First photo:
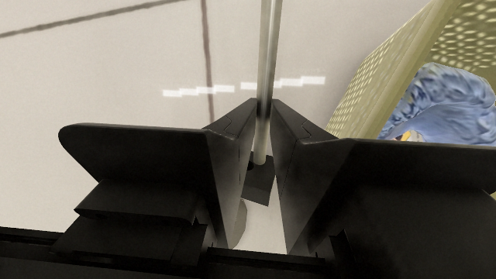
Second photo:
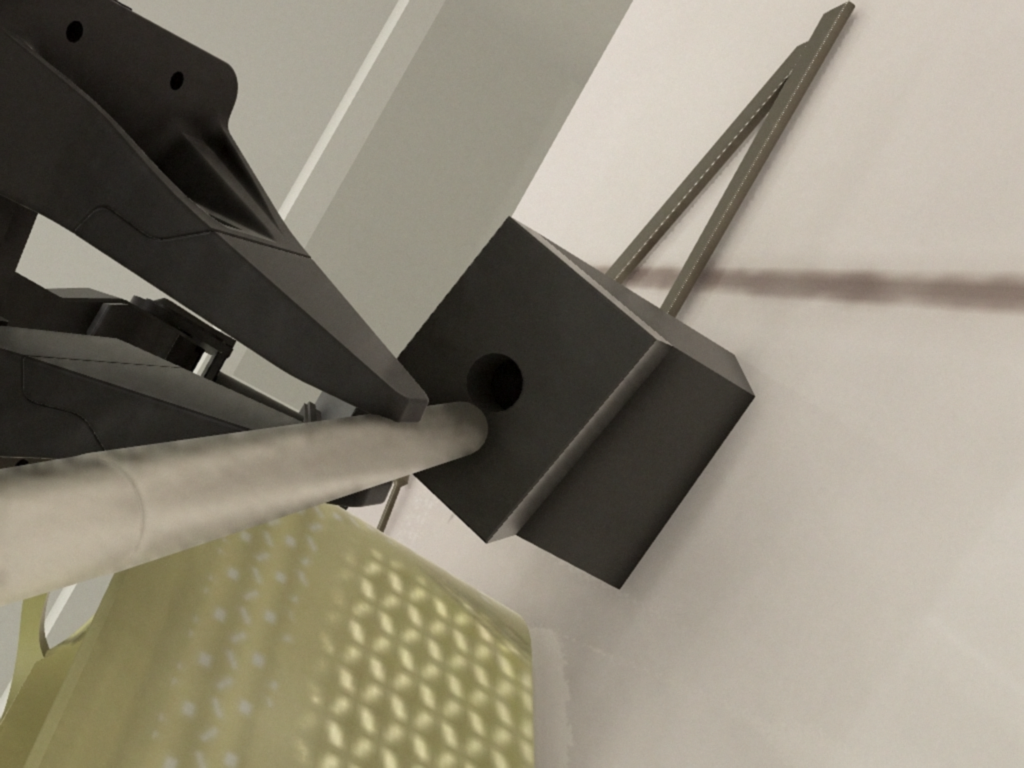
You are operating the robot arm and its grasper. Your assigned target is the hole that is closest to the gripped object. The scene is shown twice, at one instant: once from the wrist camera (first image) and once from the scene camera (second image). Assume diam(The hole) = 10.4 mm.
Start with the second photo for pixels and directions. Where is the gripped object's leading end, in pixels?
[463, 428]

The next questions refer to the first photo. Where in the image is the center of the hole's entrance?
[247, 165]

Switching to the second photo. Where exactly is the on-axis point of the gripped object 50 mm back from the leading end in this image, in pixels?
[369, 450]

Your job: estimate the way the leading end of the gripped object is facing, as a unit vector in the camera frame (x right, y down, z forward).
[0.20, -0.02, 0.98]

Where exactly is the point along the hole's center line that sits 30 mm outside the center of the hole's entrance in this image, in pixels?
[433, 375]

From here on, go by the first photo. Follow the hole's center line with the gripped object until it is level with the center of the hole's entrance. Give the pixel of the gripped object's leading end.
[258, 166]

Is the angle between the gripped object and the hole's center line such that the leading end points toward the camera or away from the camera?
Toward

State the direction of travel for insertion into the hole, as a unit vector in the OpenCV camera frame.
[0.00, 0.78, 0.62]

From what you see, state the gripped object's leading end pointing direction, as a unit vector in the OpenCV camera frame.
[-0.02, 0.85, 0.53]

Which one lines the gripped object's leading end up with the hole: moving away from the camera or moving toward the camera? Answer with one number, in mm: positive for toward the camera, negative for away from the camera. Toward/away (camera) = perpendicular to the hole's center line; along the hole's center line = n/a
-0.3

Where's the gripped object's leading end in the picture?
[259, 161]

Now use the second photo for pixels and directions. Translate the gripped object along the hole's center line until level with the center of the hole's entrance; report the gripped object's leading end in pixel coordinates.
[473, 428]

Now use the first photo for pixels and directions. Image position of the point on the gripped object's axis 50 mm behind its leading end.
[264, 96]

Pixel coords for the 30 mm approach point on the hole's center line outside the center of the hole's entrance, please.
[247, 135]

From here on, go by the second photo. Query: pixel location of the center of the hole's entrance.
[494, 382]
